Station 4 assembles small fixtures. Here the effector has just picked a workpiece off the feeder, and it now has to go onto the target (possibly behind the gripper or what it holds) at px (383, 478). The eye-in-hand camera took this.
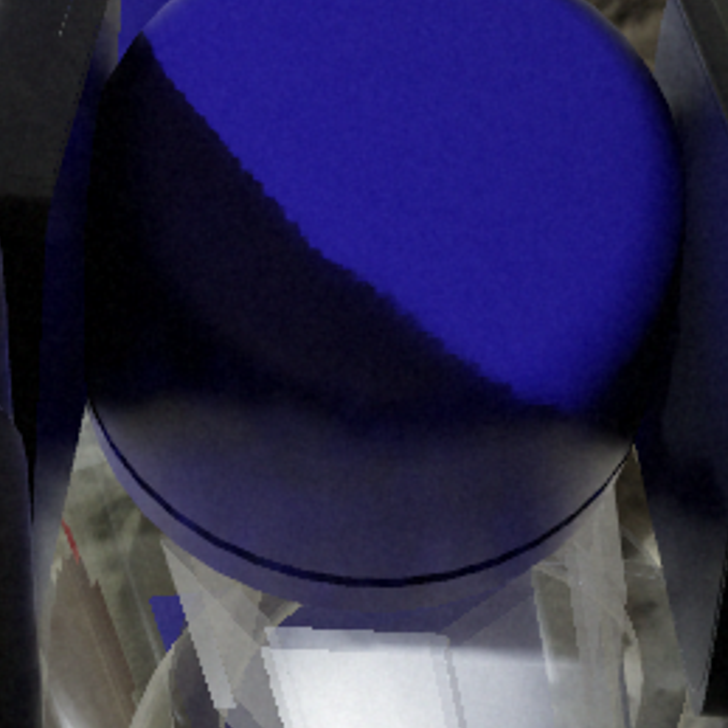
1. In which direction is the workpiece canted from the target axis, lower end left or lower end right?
Left
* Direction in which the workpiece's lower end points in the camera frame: [0.01, 0.52, 0.85]
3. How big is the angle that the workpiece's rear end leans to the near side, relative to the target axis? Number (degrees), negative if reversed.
+16
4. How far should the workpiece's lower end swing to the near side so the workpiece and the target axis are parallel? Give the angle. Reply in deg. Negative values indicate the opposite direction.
+16
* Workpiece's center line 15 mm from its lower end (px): (381, 202)
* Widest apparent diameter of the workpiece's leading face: 565 px
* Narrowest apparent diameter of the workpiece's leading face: 488 px
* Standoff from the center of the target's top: 0.73 cm
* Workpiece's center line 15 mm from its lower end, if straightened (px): (317, 150)
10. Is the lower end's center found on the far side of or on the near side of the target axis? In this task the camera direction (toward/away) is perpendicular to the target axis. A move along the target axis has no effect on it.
Far side
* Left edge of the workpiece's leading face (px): (81, 388)
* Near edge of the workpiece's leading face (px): (402, 612)
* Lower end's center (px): (360, 352)
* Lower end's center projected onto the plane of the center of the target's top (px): (379, 440)
